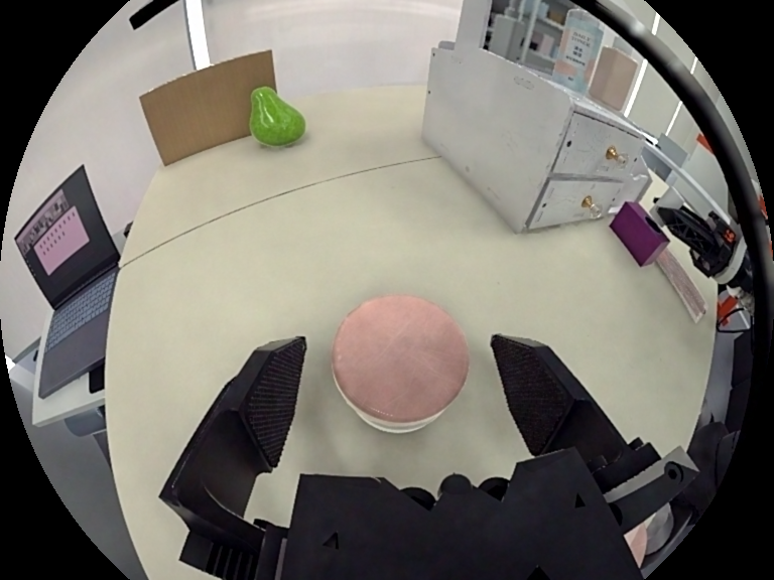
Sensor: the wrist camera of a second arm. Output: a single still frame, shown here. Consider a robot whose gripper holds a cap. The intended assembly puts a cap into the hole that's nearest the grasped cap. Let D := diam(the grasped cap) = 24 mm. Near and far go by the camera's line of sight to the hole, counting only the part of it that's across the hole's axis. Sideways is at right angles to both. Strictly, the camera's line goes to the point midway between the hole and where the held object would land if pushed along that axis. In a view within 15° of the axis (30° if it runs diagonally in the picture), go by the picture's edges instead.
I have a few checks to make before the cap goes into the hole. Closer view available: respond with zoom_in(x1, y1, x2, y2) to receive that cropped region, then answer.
zoom_in(590, 160, 700, 270)
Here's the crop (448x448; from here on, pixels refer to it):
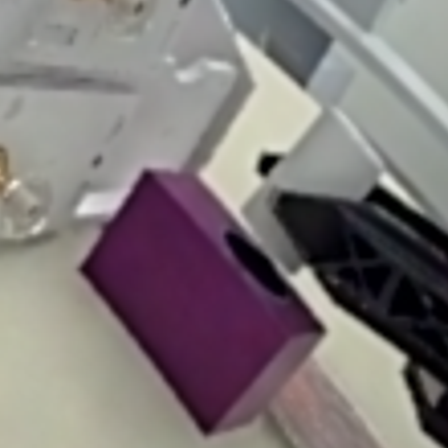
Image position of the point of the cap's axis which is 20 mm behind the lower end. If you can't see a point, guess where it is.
(310, 192)
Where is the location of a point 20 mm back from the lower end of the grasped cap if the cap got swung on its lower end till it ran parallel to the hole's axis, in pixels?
(305, 188)
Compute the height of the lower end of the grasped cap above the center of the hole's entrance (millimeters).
7
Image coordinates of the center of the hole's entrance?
(256, 264)
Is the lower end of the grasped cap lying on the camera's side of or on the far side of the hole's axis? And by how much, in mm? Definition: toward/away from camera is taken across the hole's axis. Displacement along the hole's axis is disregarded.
Unclear from this view: somewhere between 7 mm to the camera's side and 13 mm to the far side. I'd look again from closer, or from another side.
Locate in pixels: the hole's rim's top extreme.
(225, 232)
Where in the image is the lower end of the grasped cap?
(267, 242)
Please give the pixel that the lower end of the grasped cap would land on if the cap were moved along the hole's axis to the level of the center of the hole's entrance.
(253, 261)
